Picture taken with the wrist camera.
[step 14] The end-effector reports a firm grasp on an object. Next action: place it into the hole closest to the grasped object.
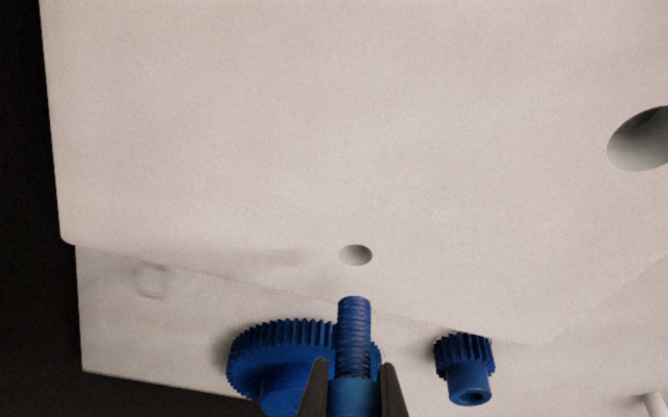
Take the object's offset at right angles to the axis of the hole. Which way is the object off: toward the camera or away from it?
Toward the camera, 2 mm.

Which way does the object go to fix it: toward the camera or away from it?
Away from the camera, 2 mm.

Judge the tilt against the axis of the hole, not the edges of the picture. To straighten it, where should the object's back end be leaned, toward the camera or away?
It should be leaned toward the camera.

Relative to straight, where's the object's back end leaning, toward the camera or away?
It's leaning away from the camera.
